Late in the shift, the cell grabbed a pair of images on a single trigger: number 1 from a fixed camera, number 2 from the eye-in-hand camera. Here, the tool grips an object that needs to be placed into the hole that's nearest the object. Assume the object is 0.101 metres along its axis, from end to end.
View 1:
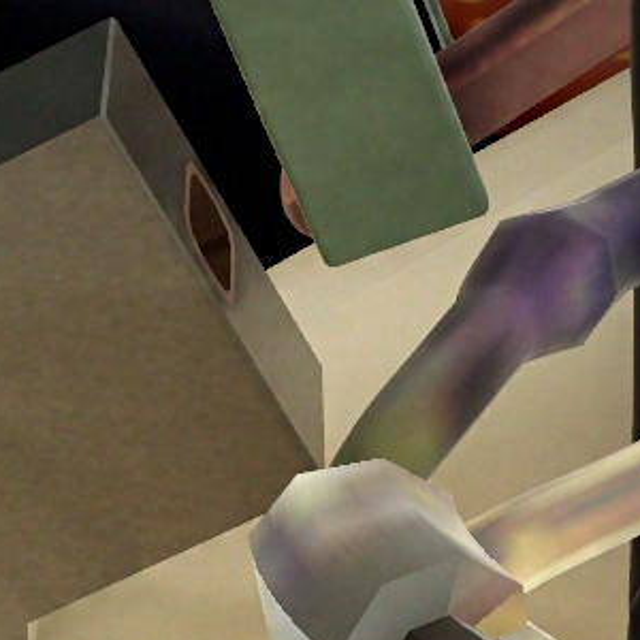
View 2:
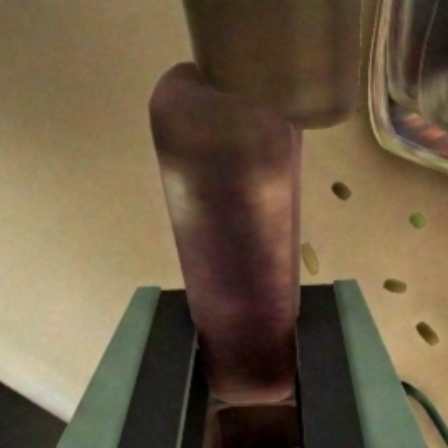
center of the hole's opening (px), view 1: [210, 231]
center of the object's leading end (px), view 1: [290, 208]
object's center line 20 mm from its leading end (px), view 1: [411, 127]
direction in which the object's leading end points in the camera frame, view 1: [-0.81, 0.54, 0.26]
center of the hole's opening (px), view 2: [257, 428]
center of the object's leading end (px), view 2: [256, 388]
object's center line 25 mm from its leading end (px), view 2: [248, 317]
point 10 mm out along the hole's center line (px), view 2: [256, 400]
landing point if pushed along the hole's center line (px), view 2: [257, 419]
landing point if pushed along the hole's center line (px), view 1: [217, 244]

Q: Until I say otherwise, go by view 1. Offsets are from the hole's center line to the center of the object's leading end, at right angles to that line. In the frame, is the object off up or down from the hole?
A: down

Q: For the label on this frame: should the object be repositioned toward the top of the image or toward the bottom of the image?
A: Top

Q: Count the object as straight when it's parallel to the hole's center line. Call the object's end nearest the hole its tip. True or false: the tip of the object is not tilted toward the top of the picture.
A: True

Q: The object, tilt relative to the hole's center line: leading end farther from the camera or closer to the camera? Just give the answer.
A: farther

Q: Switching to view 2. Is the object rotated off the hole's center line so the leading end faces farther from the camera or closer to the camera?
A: farther

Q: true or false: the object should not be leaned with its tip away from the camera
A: true
